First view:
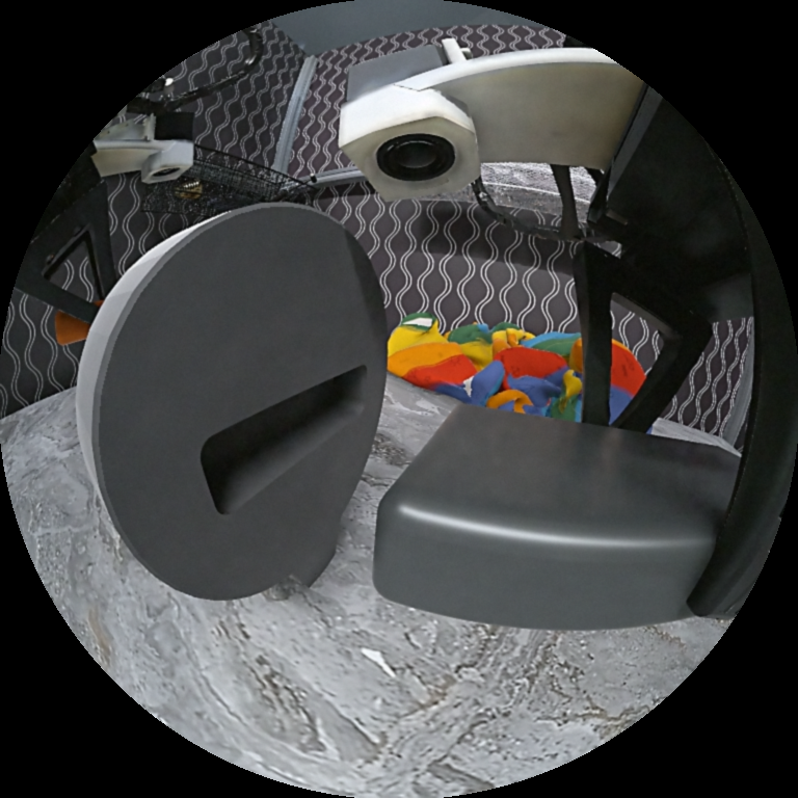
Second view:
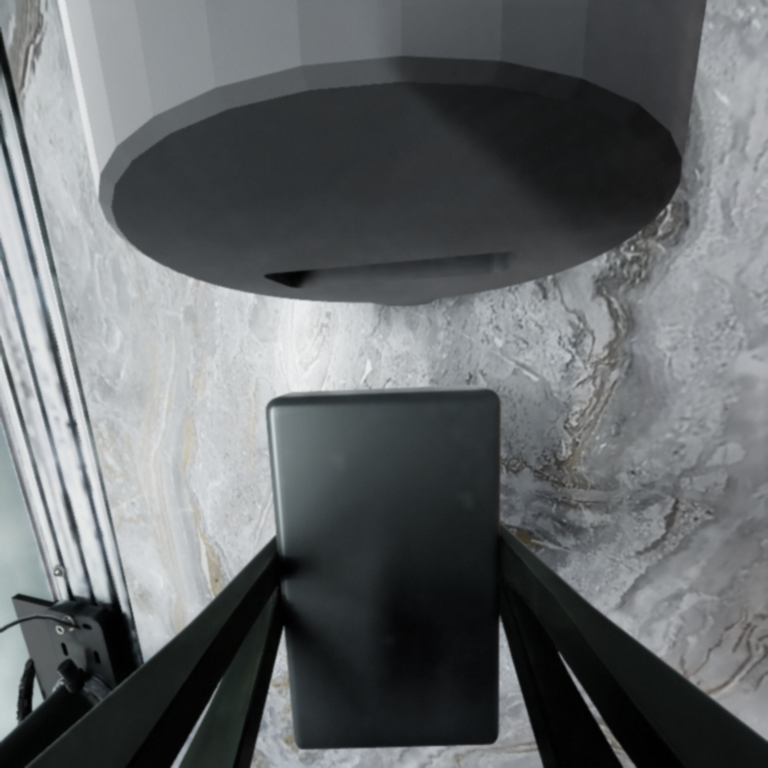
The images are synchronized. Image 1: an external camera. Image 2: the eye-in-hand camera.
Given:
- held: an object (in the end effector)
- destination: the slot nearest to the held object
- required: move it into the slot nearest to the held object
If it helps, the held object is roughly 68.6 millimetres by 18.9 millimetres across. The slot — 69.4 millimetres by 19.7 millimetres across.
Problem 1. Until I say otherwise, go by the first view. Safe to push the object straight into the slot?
No. Swing the object's tail end 3.9 degrees down in the image, pivoting on its leading end. Roll it 10.4 degrees counterclockwise, as seen from its tail end. Move the object 0.8 mm up in the image and 2.0 mm away from the camera. Then guide it straight in.
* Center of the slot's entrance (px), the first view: [309, 422]
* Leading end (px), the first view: [428, 462]
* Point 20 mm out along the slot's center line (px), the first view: [374, 442]
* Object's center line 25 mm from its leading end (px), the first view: [536, 481]
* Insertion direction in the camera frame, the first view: [-0.93, -0.22, 0.29]
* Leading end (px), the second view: [382, 390]
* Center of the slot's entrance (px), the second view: [385, 273]
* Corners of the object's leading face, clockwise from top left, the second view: [263, 398], [287, 391], [478, 383], [501, 389]
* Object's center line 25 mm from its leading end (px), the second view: [385, 467]
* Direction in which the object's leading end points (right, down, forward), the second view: [-0.04, -0.99, -0.10]
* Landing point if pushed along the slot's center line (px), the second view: [378, 273]
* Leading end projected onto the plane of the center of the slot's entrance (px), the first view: [304, 423]
